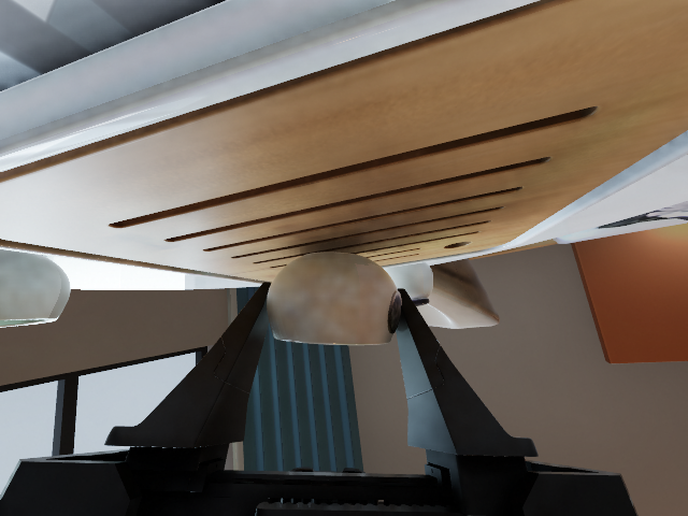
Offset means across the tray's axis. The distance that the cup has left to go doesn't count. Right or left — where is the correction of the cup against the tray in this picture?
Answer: Right

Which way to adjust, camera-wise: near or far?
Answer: Near.

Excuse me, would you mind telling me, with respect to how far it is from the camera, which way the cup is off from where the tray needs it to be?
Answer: Too far from the camera

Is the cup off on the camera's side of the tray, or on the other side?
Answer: the other side

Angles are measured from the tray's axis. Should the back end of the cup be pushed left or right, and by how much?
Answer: Right, 9°
